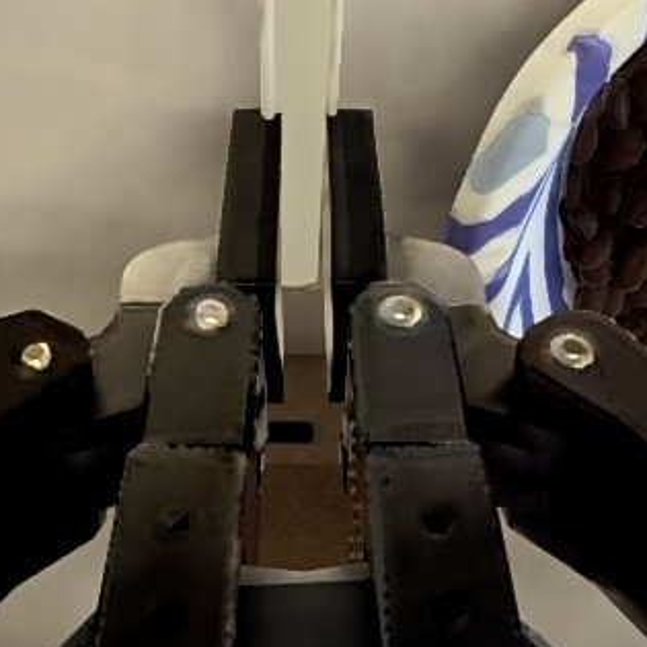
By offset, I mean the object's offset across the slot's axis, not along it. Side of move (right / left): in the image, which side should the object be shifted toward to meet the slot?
Left
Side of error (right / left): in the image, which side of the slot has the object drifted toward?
Right
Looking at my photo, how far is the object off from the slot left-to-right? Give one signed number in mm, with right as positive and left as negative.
+2 mm
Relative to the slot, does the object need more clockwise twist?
Yes.
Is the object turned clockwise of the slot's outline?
No.
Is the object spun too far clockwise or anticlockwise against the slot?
anticlockwise
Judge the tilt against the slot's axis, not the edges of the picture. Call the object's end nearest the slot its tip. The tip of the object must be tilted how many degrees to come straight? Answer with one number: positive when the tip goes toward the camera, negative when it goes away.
+7.9°
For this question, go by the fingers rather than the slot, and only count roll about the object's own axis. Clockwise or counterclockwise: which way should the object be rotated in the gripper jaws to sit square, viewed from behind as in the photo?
Clockwise
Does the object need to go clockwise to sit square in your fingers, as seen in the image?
Yes
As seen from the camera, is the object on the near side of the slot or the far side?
near
